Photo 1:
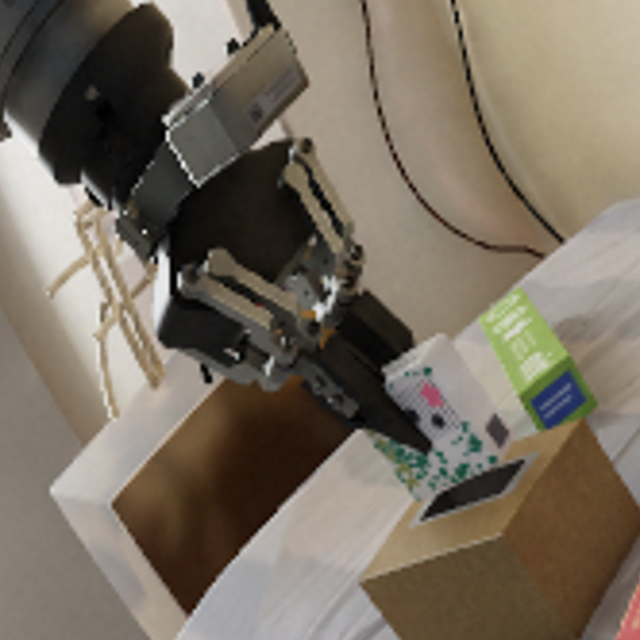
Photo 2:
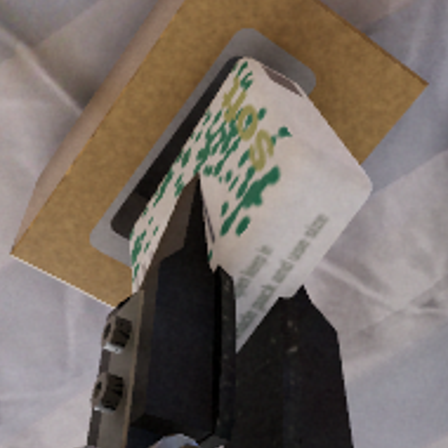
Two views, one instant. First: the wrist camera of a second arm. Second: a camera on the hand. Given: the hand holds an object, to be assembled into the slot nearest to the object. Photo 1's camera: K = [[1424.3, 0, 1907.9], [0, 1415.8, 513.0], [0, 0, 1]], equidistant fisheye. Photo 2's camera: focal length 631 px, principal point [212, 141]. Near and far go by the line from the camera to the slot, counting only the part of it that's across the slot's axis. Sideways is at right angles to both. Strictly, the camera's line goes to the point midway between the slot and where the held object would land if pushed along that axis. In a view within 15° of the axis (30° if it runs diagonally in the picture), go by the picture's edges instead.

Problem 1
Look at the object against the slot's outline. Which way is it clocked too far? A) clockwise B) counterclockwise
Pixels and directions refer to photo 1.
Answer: B
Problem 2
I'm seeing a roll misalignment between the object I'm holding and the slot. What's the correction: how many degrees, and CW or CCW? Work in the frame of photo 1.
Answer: 5° CW
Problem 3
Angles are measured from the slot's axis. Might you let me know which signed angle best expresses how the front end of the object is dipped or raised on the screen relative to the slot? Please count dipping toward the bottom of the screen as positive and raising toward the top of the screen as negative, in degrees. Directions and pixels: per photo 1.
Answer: -5°
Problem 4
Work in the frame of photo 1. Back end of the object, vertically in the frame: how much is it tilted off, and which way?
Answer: 5°, down
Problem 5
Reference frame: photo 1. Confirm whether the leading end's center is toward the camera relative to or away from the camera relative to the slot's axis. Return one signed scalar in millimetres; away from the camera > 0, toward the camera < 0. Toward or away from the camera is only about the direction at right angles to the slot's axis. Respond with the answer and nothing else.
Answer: -3.3
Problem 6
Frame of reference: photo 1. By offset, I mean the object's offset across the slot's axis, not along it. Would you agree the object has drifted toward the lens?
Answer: Yes
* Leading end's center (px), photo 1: [466, 470]
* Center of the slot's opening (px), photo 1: [471, 490]
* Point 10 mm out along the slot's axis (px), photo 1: [457, 469]
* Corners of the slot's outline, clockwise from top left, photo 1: [442, 487], [527, 457], [502, 493], [417, 522]
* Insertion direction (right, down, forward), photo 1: [0.06, 0.75, 0.66]
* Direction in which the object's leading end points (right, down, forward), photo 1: [0.06, 0.68, 0.73]
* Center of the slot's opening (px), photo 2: [198, 162]
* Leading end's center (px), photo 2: [210, 162]
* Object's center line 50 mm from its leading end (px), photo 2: [251, 291]
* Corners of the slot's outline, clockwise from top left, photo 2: [234, 50], [297, 94], [167, 261], [105, 227]
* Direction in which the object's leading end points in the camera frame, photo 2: [-0.15, -0.44, 0.89]
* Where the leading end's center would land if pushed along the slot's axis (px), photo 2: [207, 149]
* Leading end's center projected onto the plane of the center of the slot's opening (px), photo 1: [477, 487]
